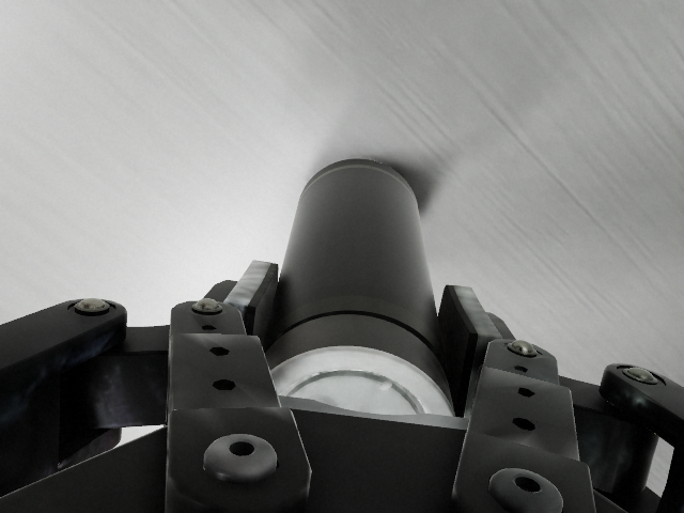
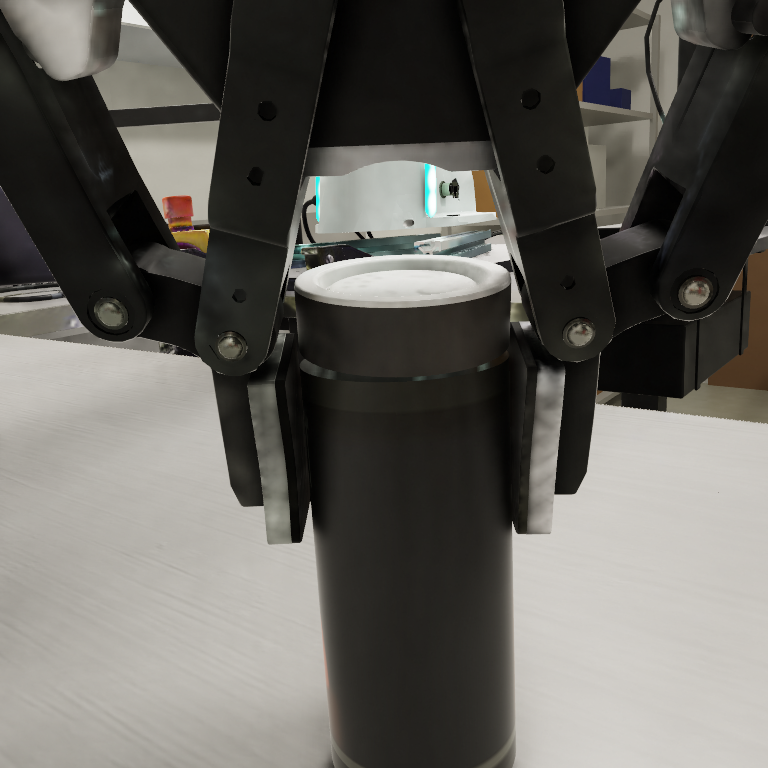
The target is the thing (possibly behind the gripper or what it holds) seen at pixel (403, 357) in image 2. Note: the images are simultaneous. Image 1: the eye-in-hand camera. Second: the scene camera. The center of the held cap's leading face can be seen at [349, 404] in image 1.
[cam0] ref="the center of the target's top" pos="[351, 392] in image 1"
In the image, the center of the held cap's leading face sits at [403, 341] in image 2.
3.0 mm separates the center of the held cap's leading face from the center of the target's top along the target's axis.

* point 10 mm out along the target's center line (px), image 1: [350, 427]
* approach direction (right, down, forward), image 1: [0.03, -0.47, 0.88]
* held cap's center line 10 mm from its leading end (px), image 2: [402, 290]
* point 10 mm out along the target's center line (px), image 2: [401, 305]
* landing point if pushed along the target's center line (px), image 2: [404, 356]
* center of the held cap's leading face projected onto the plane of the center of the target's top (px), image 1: [350, 394]
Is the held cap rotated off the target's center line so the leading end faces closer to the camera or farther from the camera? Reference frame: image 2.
farther
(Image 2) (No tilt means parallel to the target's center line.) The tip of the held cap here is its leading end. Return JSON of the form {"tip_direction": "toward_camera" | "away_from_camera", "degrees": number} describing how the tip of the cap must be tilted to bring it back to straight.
{"tip_direction": "toward_camera", "degrees": 7}
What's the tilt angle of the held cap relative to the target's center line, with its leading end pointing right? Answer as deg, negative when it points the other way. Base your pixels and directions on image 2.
-1
